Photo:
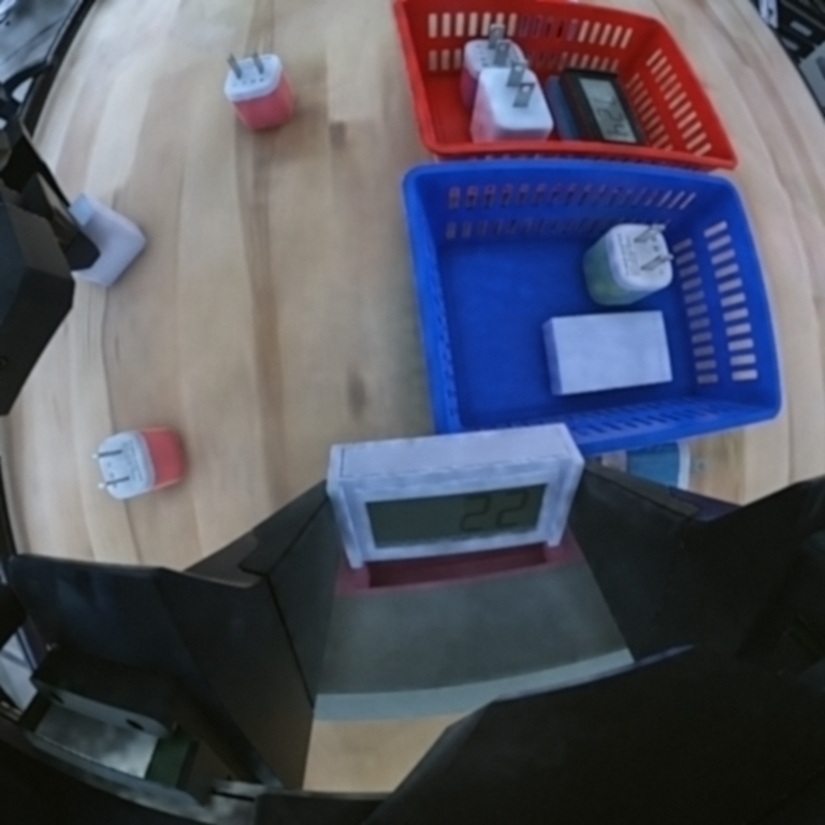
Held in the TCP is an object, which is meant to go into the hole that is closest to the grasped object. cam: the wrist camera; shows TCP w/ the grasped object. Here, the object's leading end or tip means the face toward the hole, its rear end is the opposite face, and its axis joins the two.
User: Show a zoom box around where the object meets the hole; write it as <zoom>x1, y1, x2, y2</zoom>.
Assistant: <zoom>340, 330, 680, 670</zoom>
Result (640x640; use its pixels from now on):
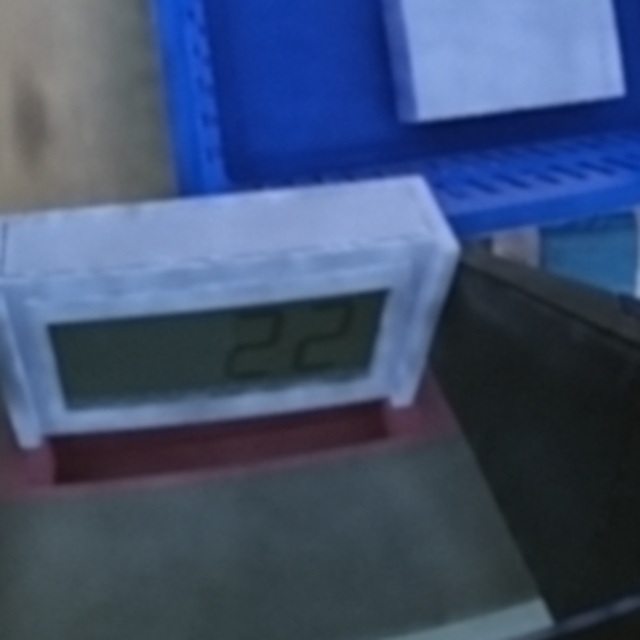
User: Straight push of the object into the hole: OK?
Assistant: Not yet. Tilt the object's rear end 4° left and 5° farther from the camera, pivoting on its leading end. Move the object 3 mm farther from the camera. Then guide it straight in.
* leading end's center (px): [214, 392]
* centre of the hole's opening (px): [221, 416]
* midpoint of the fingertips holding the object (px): [210, 307]
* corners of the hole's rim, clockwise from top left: [31, 393], [391, 343], [426, 430], [26, 488]
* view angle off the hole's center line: 38°
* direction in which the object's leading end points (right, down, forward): [0.06, 0.79, 0.60]
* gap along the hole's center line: 10 mm
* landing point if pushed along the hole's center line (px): [218, 431]
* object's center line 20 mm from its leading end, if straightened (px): [205, 297]
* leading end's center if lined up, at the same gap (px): [218, 378]
